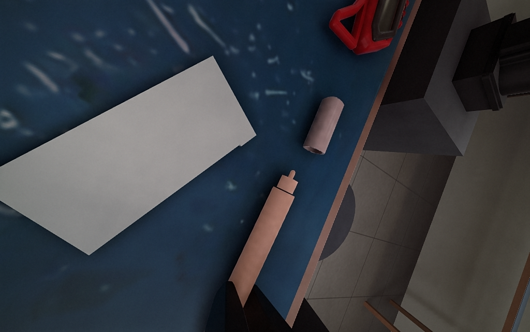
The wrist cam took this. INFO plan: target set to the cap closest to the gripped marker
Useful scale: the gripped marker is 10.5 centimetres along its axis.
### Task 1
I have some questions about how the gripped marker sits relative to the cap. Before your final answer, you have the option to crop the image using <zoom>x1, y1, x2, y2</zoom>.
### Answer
<zoom>250, 110, 370, 230</zoom>
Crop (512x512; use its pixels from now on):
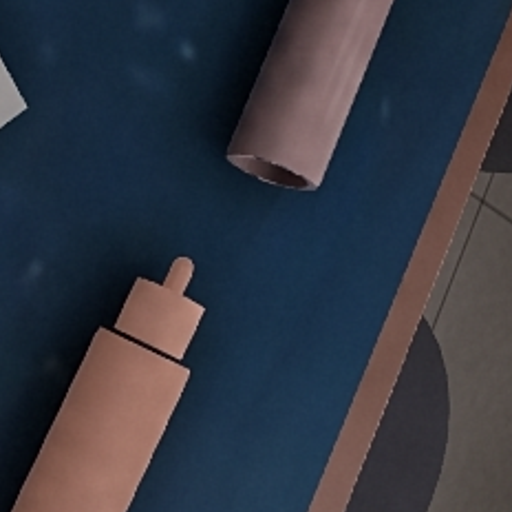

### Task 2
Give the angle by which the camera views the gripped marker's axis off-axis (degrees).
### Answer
81.7 degrees

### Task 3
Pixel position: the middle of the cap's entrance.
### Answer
(270, 172)

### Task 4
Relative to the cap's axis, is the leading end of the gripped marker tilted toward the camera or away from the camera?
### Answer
Away

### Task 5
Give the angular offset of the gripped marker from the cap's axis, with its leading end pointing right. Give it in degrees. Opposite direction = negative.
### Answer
2.7

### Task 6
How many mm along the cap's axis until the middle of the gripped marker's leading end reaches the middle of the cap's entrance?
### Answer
14.5 mm

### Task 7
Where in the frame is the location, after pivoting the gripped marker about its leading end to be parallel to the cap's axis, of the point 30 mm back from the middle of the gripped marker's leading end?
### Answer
(93, 486)

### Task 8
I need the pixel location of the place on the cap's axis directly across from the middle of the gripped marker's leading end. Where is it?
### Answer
(228, 277)

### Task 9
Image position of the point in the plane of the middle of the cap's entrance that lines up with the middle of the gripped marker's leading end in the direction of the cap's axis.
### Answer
(231, 149)

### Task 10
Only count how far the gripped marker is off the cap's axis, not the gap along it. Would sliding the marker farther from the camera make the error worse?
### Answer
No

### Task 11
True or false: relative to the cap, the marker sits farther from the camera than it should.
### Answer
False

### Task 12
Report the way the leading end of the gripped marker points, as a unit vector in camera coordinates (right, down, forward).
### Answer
[0.44, -0.89, 0.09]

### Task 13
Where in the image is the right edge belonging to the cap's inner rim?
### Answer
(308, 186)

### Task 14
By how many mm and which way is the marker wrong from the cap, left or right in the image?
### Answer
5.5 mm left
